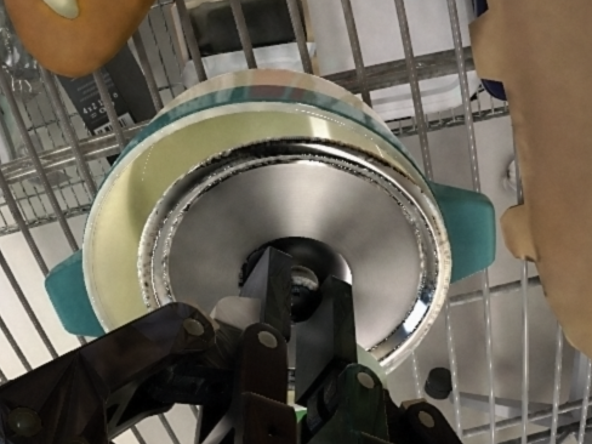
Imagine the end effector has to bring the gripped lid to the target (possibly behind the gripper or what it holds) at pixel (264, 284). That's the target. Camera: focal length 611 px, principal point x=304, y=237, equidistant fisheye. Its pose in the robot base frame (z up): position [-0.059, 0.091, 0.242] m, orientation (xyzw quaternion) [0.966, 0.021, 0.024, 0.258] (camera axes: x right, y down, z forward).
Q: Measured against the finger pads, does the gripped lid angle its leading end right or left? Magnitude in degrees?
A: Left, 1 degree
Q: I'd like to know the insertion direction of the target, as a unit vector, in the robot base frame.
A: [0.00, 0.00, -1.00]
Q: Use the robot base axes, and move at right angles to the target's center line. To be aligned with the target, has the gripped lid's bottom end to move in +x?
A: No
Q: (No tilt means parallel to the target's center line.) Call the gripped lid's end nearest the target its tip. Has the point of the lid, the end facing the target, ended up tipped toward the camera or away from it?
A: Toward the camera
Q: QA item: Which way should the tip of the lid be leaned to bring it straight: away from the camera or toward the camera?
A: The tip should be leaned 3° away from the camera.
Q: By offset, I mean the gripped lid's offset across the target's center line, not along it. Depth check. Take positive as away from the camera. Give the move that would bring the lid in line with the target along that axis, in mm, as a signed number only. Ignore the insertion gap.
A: +8.1
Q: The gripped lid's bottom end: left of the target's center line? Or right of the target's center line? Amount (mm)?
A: Right, 9.7 mm
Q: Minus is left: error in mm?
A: 9.7 mm
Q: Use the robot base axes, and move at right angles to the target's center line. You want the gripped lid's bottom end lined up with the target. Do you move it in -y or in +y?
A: -y
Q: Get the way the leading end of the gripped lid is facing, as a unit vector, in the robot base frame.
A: [0.01, 0.06, -1.00]
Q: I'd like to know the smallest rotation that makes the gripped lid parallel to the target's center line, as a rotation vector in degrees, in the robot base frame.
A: [-3, 1, 0]
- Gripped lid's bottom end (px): x=294, y=275
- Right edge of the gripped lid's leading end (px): x=427, y=276
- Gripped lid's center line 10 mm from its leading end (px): x=294, y=295
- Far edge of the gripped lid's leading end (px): x=293, y=370
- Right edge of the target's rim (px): x=441, y=283
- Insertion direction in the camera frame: [-0.04, -0.50, 0.87]
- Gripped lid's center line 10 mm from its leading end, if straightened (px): x=295, y=294
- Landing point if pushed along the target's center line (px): x=294, y=263
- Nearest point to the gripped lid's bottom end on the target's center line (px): x=264, y=296
